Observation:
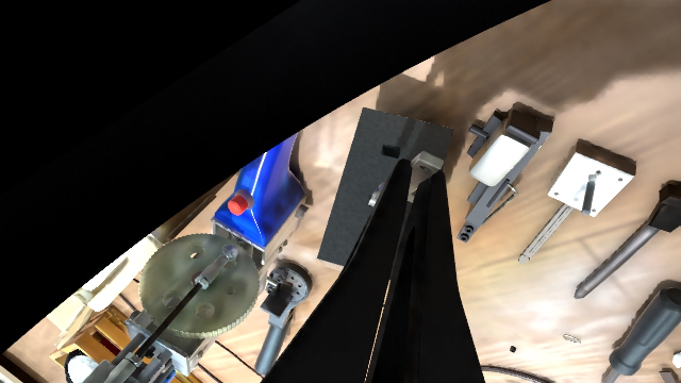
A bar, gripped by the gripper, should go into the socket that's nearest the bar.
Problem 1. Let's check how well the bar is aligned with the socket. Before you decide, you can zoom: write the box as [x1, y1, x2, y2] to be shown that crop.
[310, 140, 420, 250]
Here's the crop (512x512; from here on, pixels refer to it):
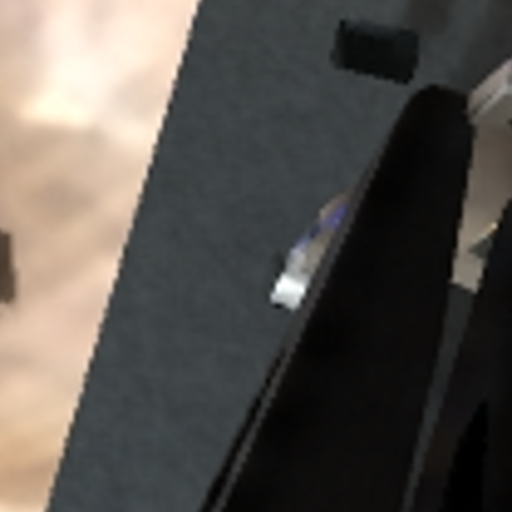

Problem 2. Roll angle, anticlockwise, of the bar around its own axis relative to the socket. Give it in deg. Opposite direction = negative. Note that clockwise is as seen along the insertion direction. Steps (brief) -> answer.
Across its leading end, its midline runs from (275, 289) to (316, 309)
Matched to the socket, that would run from (274, 292) to (318, 305)
So it's rolled about 9° clockwise
Final answer: -9

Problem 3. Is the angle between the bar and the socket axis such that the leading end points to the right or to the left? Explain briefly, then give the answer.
Leading end at (296, 299)
50 mm back along its center line: (357, 247)
If it were straight, that would be at (294, 161)
The difference has a component of 61.5 px to the right
At about 12.03 px/mm, that's 61.5 / 12.03 = 5.1 mm
Its rear end leans asin(5.1 / 50) = 6° that way, so its leading end points to the left
Final answer: left

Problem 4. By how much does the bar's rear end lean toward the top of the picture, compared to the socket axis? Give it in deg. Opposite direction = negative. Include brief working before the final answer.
Leading end at (296, 299)
50 mm back along its center line: (357, 247)
If it were straight, that would be at (294, 161)
The difference has a component of 85.2 px toward the bottom of the picture
At about 11.65 px/mm, that's 85.2 / 11.65 = 7.3 mm
Its rear end leans asin(7.3 / 50) = 8° that way, so its leading end points toward the top of the picture
Final answer: -8

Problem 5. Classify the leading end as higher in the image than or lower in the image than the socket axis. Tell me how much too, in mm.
lower, 4.3 mm

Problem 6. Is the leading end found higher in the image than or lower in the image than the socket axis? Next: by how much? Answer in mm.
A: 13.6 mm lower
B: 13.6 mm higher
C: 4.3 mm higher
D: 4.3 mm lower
D
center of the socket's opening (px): (310, 285)
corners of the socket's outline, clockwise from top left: (275, 247), (361, 270), (346, 324), (260, 301)
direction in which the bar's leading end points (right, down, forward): [-0.03, 0.11, 0.99]
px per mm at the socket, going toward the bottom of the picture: 8.7

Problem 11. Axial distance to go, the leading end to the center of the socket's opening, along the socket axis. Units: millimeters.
Can't tell exactly when looking along the axis: about 6 to 31 mm. A side view would settle it.
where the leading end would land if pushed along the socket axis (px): (296, 323)
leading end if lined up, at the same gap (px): (311, 259)
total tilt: 10°
